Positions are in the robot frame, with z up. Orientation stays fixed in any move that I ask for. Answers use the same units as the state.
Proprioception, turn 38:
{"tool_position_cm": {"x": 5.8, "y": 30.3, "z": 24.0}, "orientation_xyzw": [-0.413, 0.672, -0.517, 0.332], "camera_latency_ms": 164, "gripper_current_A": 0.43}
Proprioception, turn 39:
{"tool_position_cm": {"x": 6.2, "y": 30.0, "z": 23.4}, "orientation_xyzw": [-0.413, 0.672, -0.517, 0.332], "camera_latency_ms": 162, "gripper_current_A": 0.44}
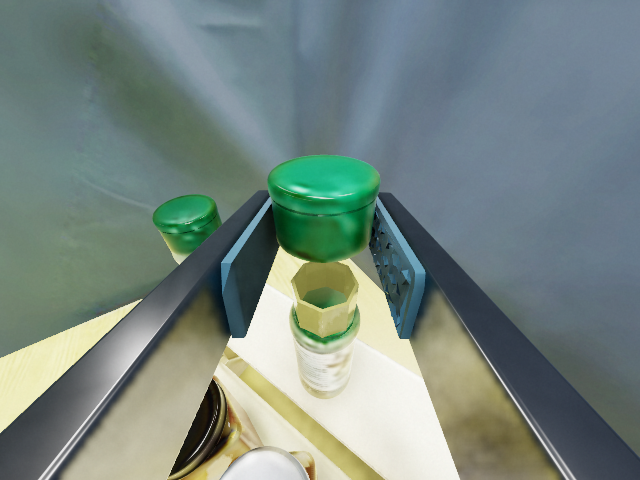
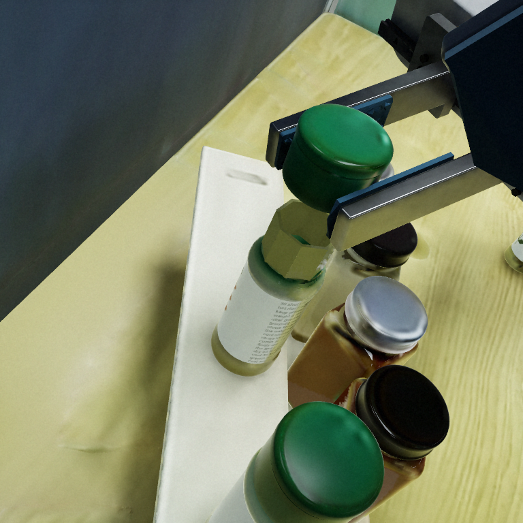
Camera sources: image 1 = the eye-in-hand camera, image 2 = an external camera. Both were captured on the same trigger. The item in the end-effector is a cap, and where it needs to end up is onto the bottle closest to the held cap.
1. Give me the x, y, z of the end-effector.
{"x": 6.2, "y": 30.0, "z": 23.4}
